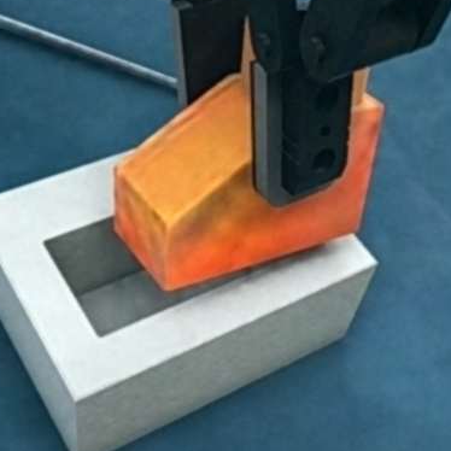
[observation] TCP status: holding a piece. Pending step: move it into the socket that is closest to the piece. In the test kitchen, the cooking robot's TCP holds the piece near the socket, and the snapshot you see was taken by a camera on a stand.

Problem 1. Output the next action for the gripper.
Tilt the piece's upper end 5° to the right and 15° toward the viewer, pivoting on its leading end. Turn it 2° anticlockwise, as seen from its upper end. Move the piece 16.2 mm to the left and 2.3 mm toward the viewer. Then guide it straight in.
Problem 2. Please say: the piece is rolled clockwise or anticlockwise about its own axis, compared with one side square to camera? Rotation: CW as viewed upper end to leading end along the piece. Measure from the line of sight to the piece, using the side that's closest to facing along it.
Anticlockwise
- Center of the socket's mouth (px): [177, 245]
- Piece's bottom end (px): [238, 229]
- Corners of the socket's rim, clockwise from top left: [41, 241], [242, 168], [306, 249], [98, 338]
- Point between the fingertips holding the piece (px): [256, 134]
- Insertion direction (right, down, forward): [-0.13, 0.59, 0.80]
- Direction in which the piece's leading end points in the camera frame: [-0.07, 0.79, 0.61]
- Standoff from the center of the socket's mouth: 8.7 mm
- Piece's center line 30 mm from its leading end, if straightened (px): [255, 153]
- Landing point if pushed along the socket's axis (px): [234, 249]
